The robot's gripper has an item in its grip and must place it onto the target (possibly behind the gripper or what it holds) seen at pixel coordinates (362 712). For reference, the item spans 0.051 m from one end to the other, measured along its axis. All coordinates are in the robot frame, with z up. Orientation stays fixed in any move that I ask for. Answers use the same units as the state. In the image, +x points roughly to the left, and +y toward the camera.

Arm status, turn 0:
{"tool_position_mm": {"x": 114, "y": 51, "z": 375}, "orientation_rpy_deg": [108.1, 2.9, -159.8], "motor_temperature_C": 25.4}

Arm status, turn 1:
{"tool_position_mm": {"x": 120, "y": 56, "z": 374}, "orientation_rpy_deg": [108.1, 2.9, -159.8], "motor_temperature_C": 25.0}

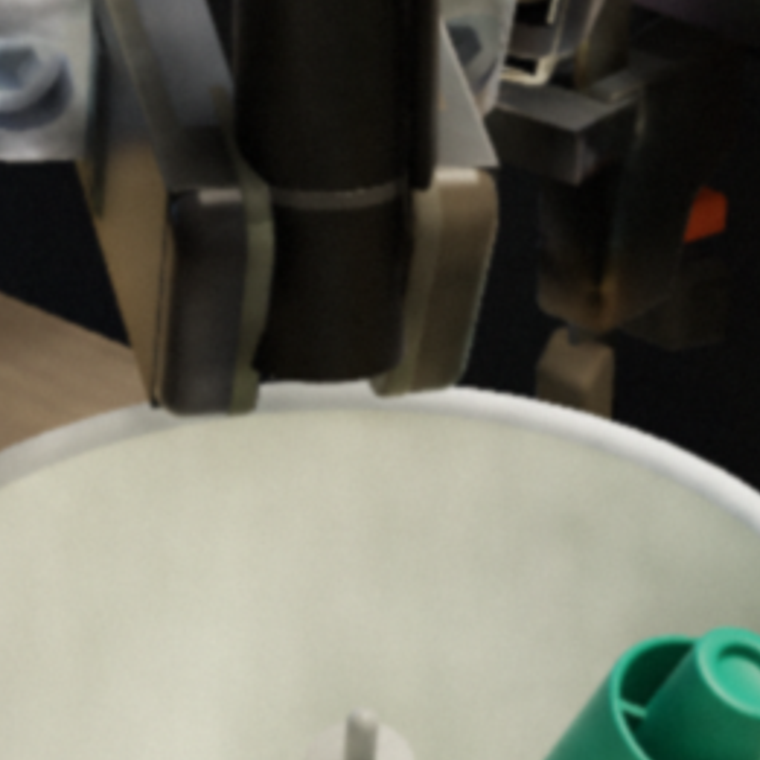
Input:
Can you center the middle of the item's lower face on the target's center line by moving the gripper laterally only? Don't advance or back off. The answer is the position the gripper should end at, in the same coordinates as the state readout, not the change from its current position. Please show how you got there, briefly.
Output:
Now at {"x": 120, "y": 56, "z": 374}
Move by {"x": -3, "y": 0, "z": 0}
x: 120 - 3 = 117
y: 56 + 0 = 56
z: 374 + 0 = 374
So: {"x": 117, "y": 56, "z": 374}

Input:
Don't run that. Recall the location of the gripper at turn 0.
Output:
{"x": 114, "y": 51, "z": 375}

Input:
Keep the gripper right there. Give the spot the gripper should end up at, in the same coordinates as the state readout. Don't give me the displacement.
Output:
{"x": 120, "y": 56, "z": 374}

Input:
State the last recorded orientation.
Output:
[108.1, 2.9, -159.8]
